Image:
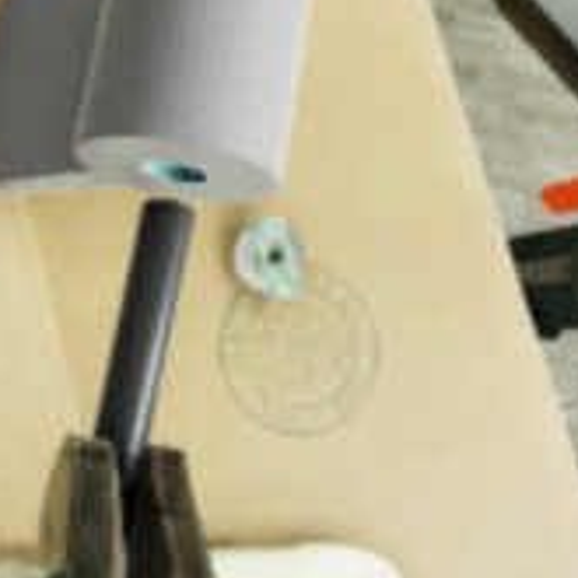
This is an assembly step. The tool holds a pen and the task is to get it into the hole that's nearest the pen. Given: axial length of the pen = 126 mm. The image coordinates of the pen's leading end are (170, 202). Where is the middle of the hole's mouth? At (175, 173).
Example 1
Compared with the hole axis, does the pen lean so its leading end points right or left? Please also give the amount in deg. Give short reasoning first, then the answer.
Leading end at (170, 202)
30 mm back along its center line: (138, 356)
If it were straight, that would be at (142, 357)
The difference has a component of 3.9 px left
At about 5.37 px/mm, that's 3.9 / 5.37 = 0.7 mm
Its rear end leans asin(0.7 / 30) = 1° that way, so its leading end points right
Answer: right, 1°

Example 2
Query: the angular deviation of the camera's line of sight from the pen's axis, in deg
81°

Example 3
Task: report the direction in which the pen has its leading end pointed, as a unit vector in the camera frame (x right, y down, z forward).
[0.20, -0.97, 0.10]

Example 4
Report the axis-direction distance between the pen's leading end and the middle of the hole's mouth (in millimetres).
5.3 mm

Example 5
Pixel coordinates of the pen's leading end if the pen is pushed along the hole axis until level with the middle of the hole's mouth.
(175, 175)

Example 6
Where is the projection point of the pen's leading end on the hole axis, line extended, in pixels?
(171, 200)
